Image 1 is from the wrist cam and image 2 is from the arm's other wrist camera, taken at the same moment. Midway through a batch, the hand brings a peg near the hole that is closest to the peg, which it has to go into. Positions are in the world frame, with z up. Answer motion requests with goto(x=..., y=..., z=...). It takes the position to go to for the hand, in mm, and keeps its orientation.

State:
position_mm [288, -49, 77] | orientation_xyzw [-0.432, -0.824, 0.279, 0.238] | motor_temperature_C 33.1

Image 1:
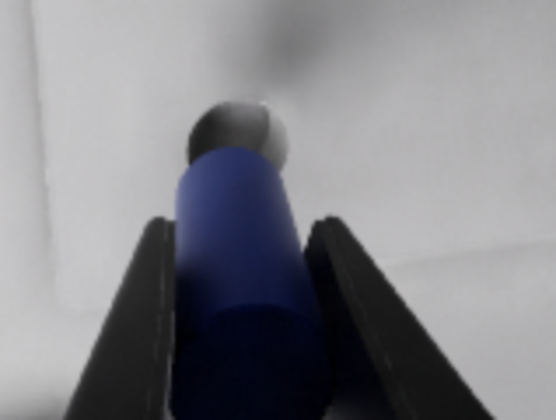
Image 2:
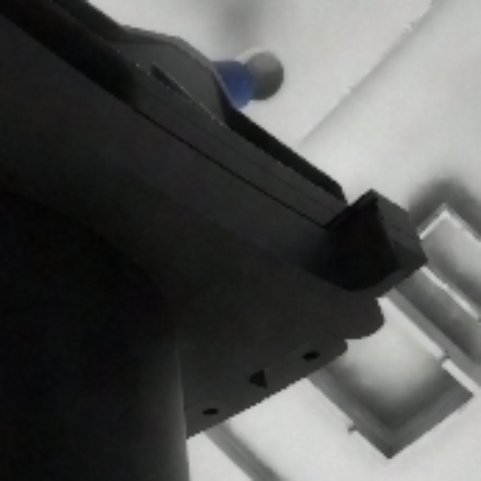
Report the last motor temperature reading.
33.1 C
